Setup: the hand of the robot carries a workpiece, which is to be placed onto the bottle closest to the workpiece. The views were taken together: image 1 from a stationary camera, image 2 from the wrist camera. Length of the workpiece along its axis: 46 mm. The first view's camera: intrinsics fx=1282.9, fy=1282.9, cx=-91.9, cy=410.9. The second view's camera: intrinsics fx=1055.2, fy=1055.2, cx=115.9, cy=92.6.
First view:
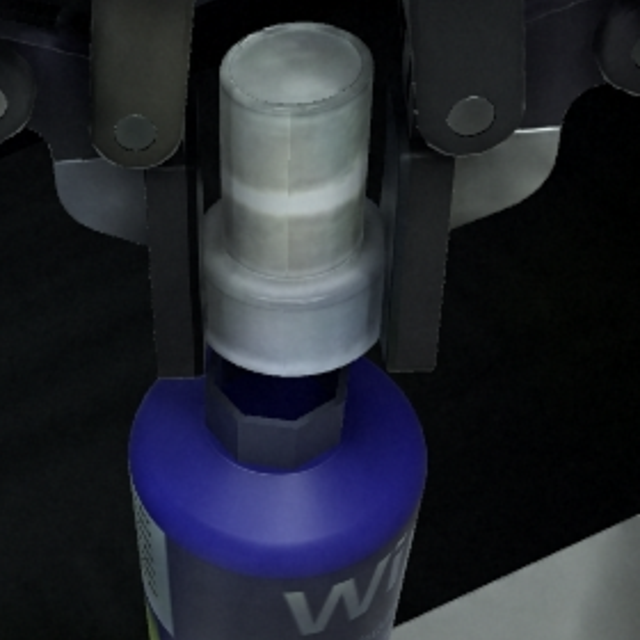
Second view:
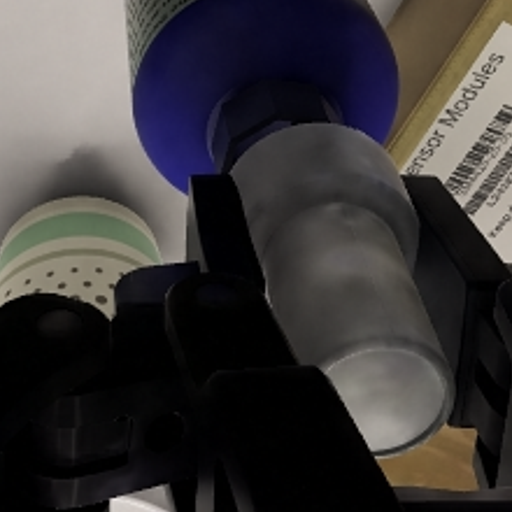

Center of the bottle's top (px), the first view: [277, 370]
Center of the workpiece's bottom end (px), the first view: [289, 307]
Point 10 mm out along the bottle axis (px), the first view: [279, 331]
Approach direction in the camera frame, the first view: [0.19, 0.58, 0.79]
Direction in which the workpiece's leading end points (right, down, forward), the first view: [0.20, 0.64, 0.74]
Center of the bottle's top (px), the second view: [286, 170]
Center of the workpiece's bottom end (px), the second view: [310, 201]
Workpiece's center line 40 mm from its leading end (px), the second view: [367, 371]
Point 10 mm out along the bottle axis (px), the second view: [297, 205]
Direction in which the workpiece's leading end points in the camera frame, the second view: [-0.01, -0.44, 0.90]
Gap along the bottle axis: 0.013 m
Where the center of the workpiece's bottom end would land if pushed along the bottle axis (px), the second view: [296, 157]
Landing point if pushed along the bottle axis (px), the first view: [286, 357]
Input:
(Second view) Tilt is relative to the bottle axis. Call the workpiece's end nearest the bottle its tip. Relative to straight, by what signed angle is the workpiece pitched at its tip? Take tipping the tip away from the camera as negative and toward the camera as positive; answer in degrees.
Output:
-4°
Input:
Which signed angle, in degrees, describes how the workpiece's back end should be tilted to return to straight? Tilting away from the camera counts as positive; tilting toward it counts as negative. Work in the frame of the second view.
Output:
+4°
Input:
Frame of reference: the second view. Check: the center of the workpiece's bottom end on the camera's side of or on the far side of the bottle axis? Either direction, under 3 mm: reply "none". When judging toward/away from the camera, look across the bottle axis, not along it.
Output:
none
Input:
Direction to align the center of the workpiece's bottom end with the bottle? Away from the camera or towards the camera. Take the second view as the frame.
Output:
Away
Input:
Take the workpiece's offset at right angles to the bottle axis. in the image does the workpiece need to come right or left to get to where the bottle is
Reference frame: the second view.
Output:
left
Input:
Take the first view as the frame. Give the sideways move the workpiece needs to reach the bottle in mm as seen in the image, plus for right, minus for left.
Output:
-1 mm
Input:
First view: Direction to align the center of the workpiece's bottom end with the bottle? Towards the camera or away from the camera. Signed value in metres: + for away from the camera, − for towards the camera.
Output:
-0.003
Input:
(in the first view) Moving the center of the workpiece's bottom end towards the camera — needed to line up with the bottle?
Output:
Yes
